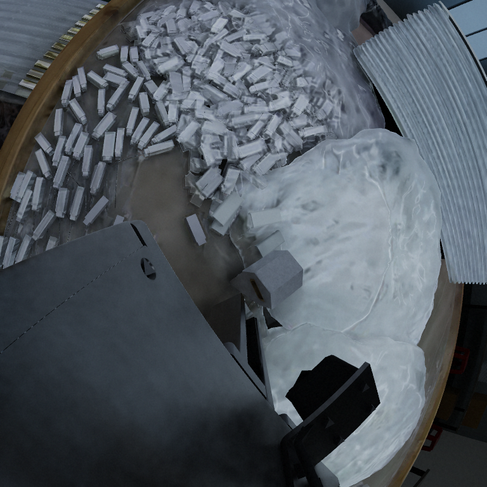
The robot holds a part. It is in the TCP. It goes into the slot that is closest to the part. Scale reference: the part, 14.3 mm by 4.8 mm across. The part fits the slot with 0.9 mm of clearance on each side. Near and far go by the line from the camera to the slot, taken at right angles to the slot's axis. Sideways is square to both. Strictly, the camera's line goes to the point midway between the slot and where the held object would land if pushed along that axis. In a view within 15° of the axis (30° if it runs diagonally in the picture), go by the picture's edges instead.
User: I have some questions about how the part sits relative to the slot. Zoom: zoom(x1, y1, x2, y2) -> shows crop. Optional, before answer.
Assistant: zoom(200, 240, 300, 340)
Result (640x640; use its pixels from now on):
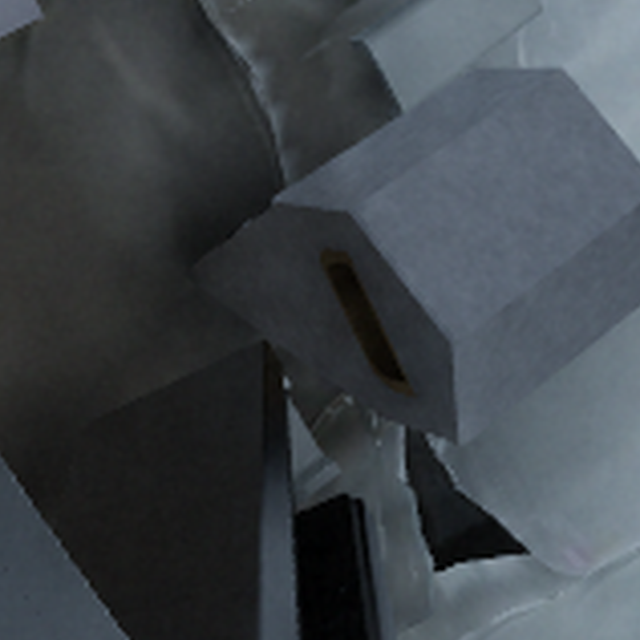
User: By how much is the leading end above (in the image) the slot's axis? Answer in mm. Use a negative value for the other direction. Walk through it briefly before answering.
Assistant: Leading end at (304, 420), slot at (364, 322)
Gap along the axis ≈ 11.3 mm
Pushed straight in, it lands at (378, 367)
Its miss has a component of 45.4 px down in the image
Scale that way ≈ 8.54 px/mm
Offset = 45.4 / 8.54 = 5.3 mm
=> -5.3
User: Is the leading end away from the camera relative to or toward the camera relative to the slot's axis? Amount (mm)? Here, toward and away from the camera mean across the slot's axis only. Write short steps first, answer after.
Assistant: Leading end at (304, 420), slot at (364, 322)
Gap along the axis ≈ 11.3 mm
Pushed straight in, it lands at (378, 367)
Its miss has a component of 15.0 px away from the camera
Scale that way ≈ 3.19 px/mm
Offset = 15.0 / 3.19 = 4.7 mm
=> away, 4.7 mm
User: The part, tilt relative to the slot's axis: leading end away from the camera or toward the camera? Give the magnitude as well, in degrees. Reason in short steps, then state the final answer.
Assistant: If it were straight, the part would be seen about 72° from end-on
It's seen about 76° from end-on
Its back end leans 76 - 72 = 4° away from the camera, so its leading end points toward the camera
=> toward, 4 deg
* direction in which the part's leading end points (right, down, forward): [0.78, -0.51, 0.37]
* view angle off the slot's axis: 68 deg
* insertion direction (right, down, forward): [0.78, -0.45, 0.43]
